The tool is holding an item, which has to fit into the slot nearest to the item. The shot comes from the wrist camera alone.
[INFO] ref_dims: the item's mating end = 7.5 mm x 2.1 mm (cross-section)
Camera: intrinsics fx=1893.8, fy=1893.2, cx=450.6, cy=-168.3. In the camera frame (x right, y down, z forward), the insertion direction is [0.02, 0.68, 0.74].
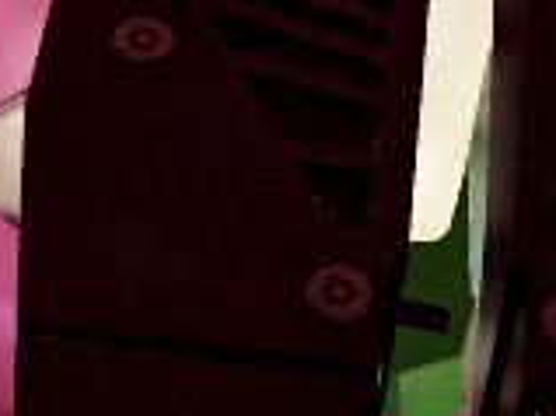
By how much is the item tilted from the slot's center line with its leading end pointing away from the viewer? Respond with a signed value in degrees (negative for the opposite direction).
-4

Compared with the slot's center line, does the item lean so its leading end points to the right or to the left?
Left

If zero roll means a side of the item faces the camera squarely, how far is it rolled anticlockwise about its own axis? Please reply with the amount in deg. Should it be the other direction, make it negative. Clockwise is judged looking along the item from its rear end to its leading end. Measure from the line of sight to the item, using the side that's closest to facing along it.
10

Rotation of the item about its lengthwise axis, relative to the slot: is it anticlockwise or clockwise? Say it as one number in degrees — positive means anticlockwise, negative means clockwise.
15

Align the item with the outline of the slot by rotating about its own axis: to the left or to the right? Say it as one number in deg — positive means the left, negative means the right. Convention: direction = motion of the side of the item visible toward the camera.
15

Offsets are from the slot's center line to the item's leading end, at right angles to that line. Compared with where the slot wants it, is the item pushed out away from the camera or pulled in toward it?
Pushed out

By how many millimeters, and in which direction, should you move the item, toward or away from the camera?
2.2 mm toward the camera
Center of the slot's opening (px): (414, 314)
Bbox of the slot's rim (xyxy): [376, 295, 451, 334]
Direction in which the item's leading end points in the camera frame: [-0.12, 0.73, 0.68]
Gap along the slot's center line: 16.0 mm
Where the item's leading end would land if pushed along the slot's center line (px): (420, 298)
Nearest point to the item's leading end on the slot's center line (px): (409, 251)
